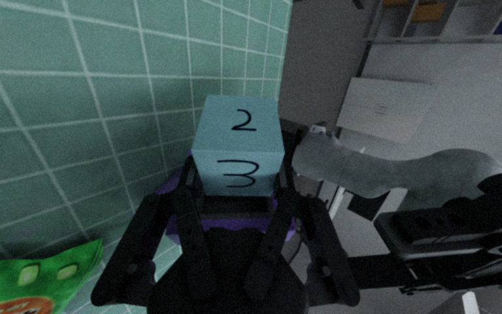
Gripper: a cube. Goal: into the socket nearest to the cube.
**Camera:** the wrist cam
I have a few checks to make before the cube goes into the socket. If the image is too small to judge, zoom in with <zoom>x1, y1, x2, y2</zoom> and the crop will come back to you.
<zoom>120, 60, 300, 240</zoom>
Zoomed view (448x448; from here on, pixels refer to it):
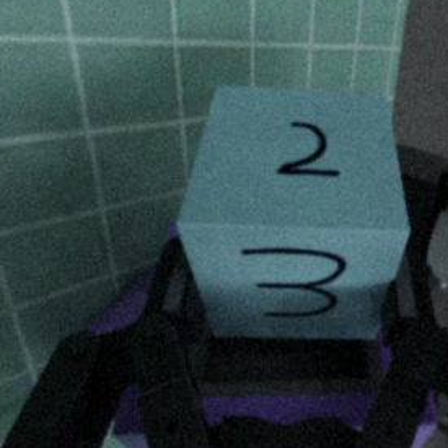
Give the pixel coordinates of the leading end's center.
[298, 267]
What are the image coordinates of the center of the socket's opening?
[284, 299]
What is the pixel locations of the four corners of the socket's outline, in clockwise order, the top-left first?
[218, 238], [354, 236], [370, 378], [193, 383]
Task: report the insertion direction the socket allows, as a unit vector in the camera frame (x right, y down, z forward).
[-0.03, 0.65, 0.76]
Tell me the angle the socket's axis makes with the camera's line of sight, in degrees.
32.8°
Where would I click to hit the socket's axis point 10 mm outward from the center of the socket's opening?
[283, 287]
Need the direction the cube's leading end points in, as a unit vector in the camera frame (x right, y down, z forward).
[-0.05, 0.62, 0.78]
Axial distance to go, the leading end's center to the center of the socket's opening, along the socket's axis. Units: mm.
5 mm
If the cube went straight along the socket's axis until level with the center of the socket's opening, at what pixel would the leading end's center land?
[298, 273]
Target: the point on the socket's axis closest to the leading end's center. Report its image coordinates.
[284, 293]
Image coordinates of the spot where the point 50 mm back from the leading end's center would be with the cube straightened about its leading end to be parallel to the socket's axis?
[295, 184]
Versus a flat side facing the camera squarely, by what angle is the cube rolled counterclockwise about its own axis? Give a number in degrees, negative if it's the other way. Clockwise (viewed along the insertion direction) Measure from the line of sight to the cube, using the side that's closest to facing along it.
-2.0
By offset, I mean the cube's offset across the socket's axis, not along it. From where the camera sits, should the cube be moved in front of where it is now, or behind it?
in front
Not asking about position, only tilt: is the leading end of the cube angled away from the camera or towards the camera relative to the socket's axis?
away
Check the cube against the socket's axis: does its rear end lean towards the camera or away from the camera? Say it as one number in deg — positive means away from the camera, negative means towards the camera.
-2.2
